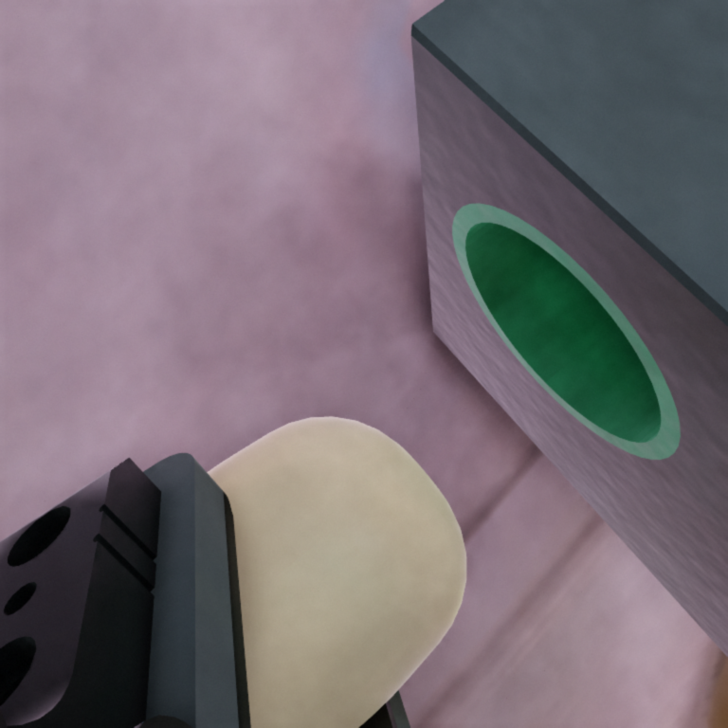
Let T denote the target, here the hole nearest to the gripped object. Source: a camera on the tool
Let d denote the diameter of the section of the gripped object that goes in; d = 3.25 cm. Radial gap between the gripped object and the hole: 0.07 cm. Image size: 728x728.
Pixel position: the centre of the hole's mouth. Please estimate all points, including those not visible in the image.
(554, 335)

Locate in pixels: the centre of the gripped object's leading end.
(423, 474)

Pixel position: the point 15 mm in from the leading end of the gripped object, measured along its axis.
(328, 554)

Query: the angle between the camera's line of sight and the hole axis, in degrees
71

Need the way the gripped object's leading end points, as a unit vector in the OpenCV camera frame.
[0.77, -0.62, 0.14]

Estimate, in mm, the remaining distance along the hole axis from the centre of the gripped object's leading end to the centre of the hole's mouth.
23.5 mm

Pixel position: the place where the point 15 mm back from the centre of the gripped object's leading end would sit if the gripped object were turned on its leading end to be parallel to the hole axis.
(327, 552)

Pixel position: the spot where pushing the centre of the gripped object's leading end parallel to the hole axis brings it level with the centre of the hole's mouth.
(567, 357)

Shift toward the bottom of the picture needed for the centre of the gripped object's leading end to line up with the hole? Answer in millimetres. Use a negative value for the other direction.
-3.2

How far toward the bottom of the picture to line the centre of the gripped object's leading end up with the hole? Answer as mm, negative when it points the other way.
-3.2

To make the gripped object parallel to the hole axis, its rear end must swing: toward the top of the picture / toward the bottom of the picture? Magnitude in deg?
1° up

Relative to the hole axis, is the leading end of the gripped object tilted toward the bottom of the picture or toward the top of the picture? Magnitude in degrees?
1° up

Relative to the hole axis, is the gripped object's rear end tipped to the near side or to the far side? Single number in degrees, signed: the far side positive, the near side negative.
-1

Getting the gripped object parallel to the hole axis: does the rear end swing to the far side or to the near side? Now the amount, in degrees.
1° to the far side

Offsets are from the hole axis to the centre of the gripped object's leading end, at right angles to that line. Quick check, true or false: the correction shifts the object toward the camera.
True
